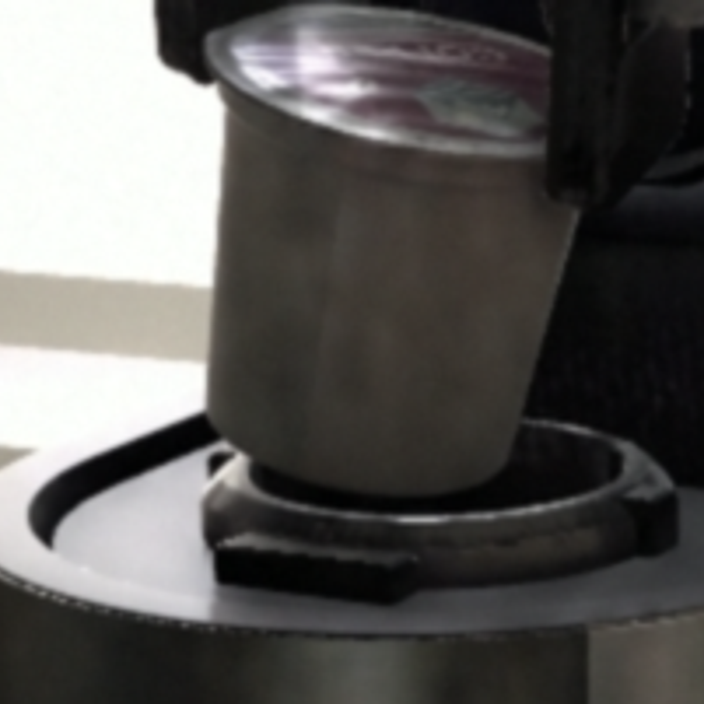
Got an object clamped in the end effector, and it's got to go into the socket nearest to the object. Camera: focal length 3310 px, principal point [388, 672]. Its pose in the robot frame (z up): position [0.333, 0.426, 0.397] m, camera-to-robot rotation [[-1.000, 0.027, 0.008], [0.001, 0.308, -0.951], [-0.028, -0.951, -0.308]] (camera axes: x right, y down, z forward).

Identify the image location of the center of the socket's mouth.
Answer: [436, 464]

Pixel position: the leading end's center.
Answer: [356, 430]

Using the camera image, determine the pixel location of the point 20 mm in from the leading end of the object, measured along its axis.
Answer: [383, 276]

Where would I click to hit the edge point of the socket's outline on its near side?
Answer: [439, 514]

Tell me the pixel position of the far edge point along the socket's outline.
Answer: [433, 420]

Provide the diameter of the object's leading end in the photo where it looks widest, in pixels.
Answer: 308

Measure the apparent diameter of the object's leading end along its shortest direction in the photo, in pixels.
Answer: 124

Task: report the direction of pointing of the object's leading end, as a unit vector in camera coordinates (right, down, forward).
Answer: [-0.16, 0.87, 0.46]

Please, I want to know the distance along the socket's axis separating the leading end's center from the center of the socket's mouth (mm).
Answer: 5.7

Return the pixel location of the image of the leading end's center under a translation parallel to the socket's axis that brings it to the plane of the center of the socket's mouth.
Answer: [358, 476]

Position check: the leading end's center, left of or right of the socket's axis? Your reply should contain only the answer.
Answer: Left

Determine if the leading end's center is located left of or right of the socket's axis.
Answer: Left

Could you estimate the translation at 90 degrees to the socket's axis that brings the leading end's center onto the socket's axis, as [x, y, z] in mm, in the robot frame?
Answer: [-9.5, -4.4, 0.0]

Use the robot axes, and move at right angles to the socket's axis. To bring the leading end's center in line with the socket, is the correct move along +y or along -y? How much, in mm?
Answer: 4.4 mm -y

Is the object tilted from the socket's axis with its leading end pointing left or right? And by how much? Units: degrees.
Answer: 11.0 degrees left

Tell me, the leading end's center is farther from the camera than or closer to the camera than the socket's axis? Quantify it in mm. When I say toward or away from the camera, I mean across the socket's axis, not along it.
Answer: 4.3 mm closer

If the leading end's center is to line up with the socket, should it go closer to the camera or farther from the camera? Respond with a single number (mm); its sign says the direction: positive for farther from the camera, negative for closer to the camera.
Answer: 4.3

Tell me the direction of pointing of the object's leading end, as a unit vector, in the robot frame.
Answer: [0.19, -0.17, -0.97]

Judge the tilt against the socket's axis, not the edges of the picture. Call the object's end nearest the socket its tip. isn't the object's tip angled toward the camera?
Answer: no
